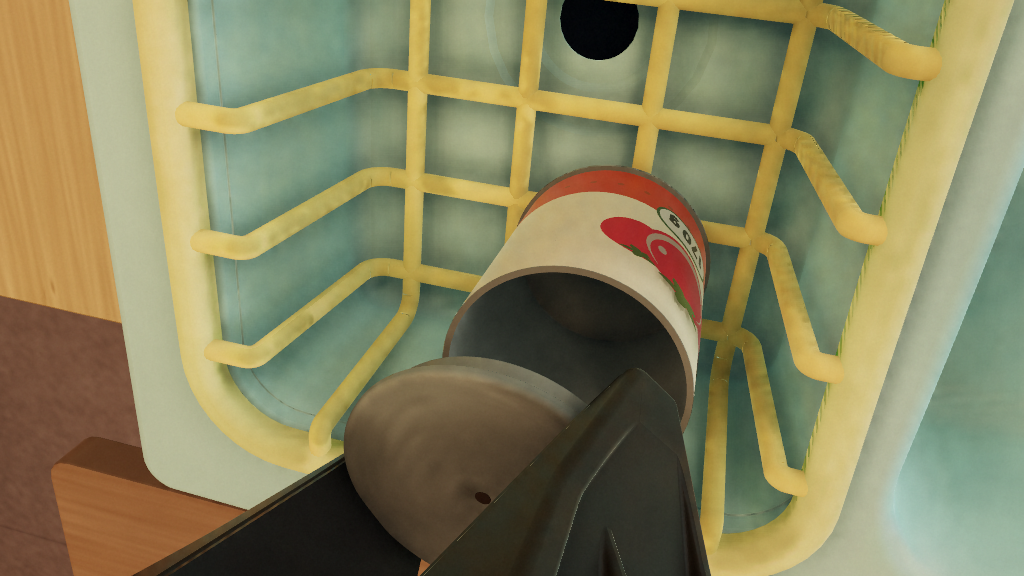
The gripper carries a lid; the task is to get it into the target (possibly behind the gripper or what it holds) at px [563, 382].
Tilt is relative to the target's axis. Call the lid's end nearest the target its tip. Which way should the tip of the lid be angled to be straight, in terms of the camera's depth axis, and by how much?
Away from the camera, 9°

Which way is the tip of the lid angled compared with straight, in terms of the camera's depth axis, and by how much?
Toward the camera, 9°

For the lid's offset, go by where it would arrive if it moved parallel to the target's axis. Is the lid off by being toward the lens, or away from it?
Away from the lens, 3.7 mm.

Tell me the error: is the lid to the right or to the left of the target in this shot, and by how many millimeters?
To the left, 4.8 millimeters
